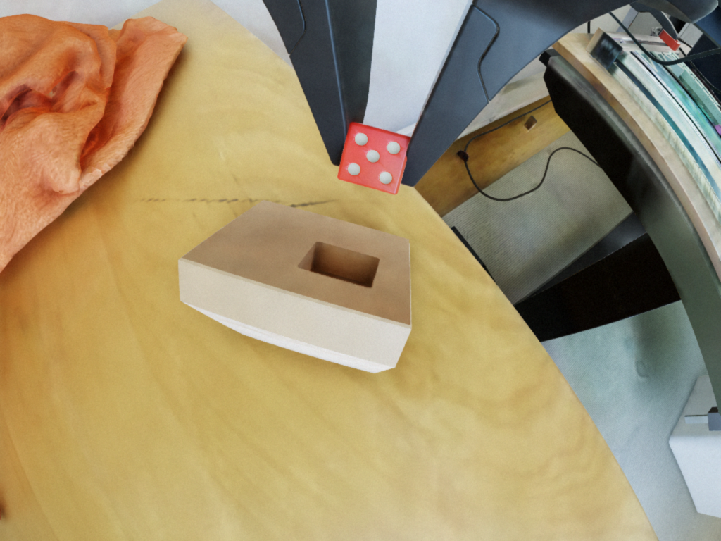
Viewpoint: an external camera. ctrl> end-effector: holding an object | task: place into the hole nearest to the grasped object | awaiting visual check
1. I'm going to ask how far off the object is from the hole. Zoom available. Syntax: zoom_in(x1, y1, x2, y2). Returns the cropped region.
zoom_in(230, 80, 490, 340)
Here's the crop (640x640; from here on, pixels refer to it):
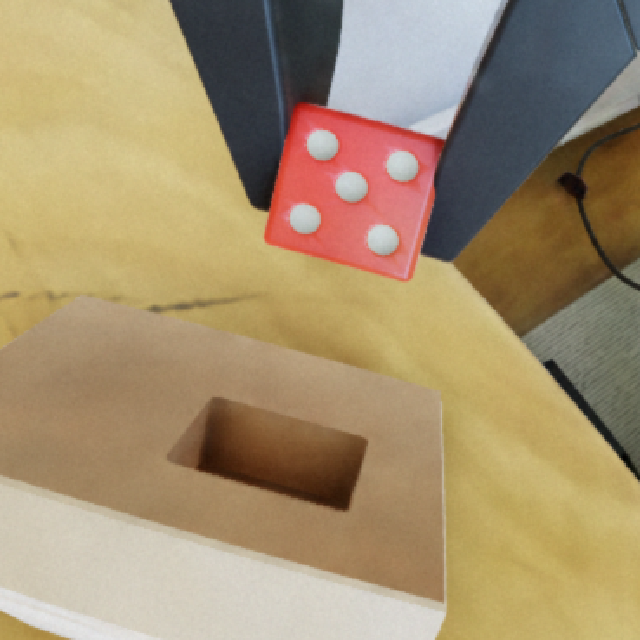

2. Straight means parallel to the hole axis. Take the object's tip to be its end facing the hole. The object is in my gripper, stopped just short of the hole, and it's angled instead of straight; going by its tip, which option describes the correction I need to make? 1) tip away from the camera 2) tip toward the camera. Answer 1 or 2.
1

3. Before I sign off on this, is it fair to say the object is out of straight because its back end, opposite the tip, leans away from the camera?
Yes

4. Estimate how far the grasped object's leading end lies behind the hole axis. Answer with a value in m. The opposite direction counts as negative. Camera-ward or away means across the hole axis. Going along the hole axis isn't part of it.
0.0103

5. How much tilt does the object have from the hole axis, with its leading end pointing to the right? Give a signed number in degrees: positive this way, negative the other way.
-0.1

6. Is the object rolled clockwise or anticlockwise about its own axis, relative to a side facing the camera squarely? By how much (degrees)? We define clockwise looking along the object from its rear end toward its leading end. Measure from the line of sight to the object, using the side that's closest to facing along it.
3.3 degrees clockwise

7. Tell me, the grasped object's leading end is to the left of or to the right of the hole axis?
right

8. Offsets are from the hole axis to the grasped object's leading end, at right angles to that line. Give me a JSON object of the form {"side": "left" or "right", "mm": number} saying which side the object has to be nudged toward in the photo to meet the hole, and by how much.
{"side": "left", "mm": 2.0}

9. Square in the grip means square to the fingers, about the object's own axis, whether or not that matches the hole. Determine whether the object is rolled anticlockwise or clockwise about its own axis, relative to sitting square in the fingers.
anticlockwise

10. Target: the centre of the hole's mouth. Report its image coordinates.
(274, 448)

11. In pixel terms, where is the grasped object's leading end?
(344, 253)

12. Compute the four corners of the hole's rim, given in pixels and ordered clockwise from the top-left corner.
(208, 394), (368, 438), (355, 514), (163, 460)

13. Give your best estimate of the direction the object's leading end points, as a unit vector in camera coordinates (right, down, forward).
[-0.24, 0.87, 0.43]

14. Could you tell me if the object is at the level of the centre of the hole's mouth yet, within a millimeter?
no

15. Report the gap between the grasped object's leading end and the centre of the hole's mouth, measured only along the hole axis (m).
0.0195

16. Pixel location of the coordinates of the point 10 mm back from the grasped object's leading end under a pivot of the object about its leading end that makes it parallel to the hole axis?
(368, 164)

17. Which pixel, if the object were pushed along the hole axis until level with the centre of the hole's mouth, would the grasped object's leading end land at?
(302, 414)
